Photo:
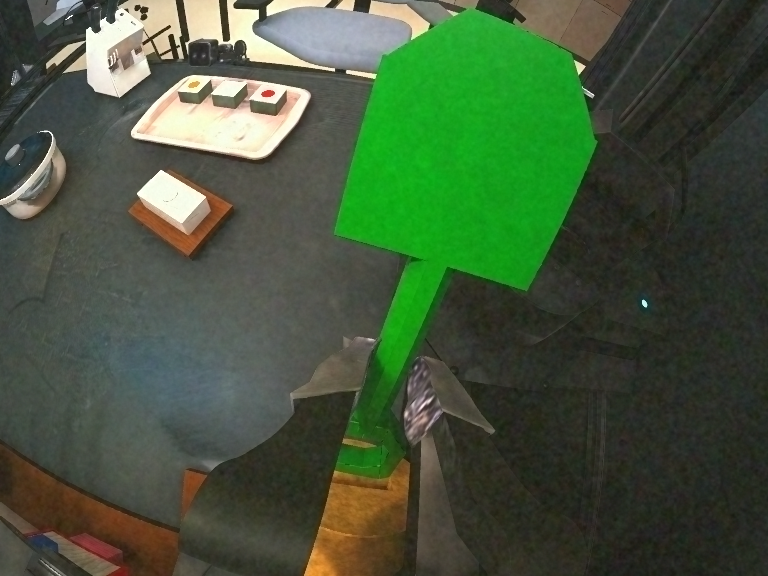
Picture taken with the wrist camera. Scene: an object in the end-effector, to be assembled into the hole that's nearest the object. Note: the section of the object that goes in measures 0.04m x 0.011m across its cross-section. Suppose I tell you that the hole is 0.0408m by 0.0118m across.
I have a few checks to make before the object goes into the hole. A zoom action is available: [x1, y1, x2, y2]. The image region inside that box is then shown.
[150, 116, 610, 576]
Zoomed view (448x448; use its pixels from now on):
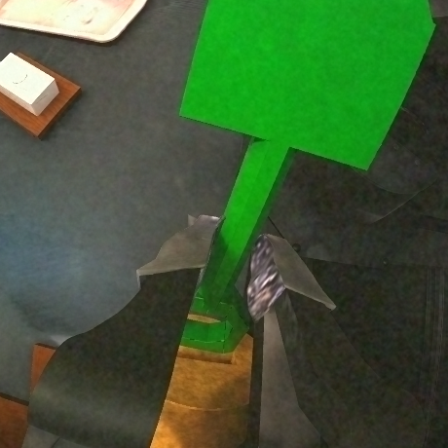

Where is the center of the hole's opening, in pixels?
x=197, y=353

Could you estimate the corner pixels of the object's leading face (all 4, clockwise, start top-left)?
x=158, y=320, x=227, y=335, x=225, y=354, x=154, y=339

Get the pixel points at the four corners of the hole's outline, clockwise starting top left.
x=160, y=340, x=234, y=351, x=236, y=365, x=157, y=353

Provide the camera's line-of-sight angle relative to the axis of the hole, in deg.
53 degrees

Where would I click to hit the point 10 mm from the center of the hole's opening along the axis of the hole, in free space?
x=201, y=339

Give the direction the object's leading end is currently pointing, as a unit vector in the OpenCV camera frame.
[-0.27, 0.82, 0.51]

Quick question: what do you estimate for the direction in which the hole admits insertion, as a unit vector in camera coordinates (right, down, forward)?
[-0.22, 0.97, 0.08]

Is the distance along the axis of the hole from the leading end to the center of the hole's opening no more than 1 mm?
No

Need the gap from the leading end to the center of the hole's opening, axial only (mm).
15 mm

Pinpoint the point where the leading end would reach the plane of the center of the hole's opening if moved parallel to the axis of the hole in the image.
x=186, y=360

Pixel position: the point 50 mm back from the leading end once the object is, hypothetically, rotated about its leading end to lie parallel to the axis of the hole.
x=212, y=245

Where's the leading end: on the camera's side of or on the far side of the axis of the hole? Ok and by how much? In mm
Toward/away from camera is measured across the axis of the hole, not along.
Camera's side, 8 mm

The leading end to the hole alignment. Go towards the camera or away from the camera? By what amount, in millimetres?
Away, 8 mm

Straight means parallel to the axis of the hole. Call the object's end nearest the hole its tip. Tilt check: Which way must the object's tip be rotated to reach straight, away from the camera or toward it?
The tip must be rotated 26° toward the camera.

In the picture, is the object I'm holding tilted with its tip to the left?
Yes
